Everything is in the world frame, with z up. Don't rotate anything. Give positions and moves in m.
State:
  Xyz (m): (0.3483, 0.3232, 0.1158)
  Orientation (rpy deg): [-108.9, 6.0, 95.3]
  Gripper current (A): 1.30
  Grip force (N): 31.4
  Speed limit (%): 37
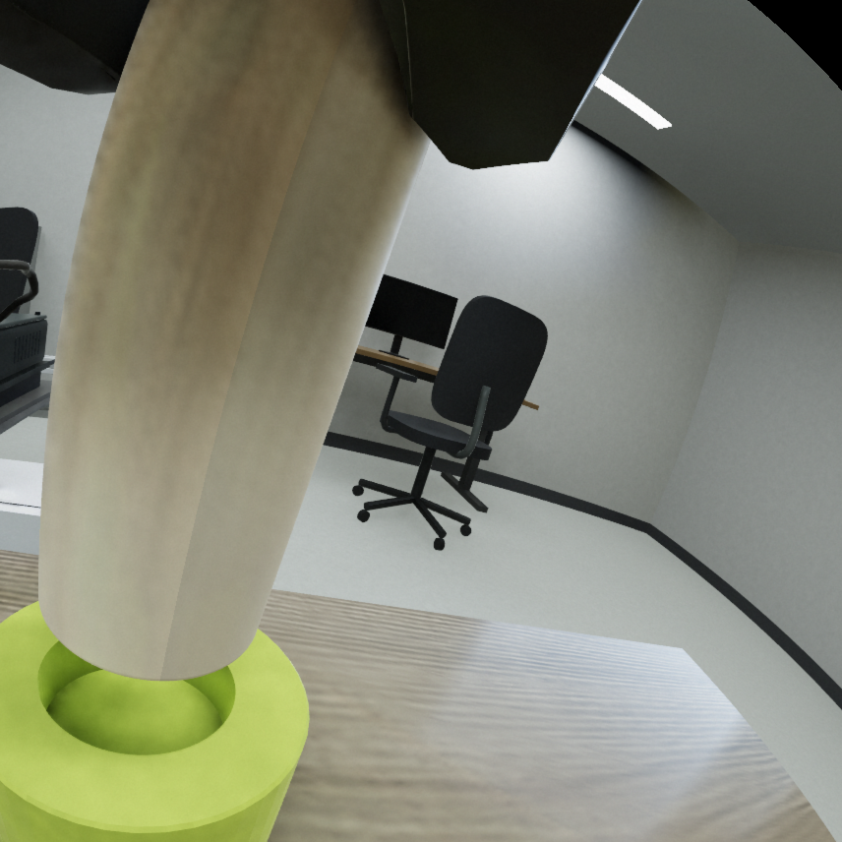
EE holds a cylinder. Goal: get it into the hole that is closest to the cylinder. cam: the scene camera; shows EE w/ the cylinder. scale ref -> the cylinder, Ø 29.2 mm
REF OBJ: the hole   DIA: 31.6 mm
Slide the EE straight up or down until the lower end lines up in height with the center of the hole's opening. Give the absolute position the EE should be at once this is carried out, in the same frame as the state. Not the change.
(0.3483, 0.3232, 0.0982)

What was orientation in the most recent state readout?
[-108.9, 6.0, 95.3]
